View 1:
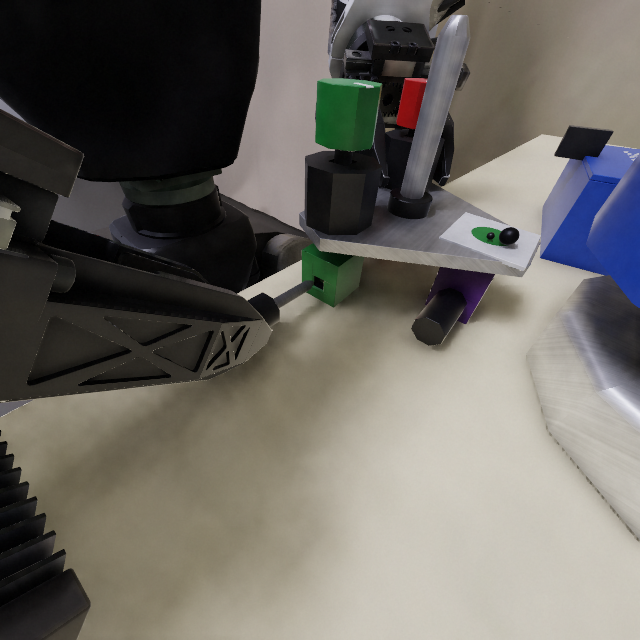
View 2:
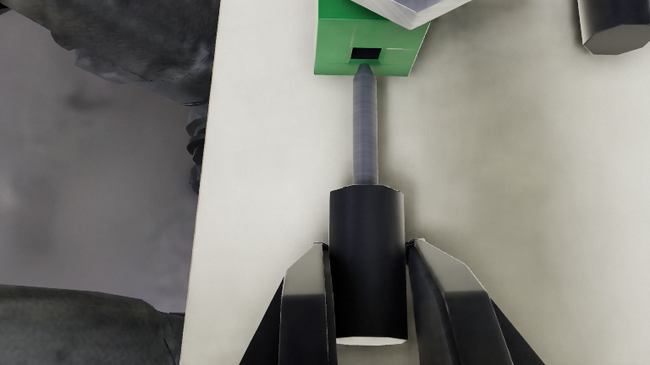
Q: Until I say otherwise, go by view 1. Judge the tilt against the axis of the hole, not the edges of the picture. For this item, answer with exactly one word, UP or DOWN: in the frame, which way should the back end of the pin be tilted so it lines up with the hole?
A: DOWN

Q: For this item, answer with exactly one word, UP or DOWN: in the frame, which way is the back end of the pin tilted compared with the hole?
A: UP

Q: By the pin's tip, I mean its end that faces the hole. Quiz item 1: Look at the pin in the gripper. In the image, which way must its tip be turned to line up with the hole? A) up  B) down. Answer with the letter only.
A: A

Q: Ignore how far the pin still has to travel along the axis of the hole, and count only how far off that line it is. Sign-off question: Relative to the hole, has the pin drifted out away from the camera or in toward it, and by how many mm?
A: In toward the camera, 1.5 mm

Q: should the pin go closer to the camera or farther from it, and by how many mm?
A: farther from the camera, 1.5 mm

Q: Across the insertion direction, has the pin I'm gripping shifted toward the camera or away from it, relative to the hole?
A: It has shifted toward the camera.

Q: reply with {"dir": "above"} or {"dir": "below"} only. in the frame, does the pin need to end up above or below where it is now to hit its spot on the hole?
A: {"dir": "below"}

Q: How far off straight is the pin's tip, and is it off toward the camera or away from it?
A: 2.9°, away from the camera

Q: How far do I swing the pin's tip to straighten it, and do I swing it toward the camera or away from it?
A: 2.9°, toward the camera

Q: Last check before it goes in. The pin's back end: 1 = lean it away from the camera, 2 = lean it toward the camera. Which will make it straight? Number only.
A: 1
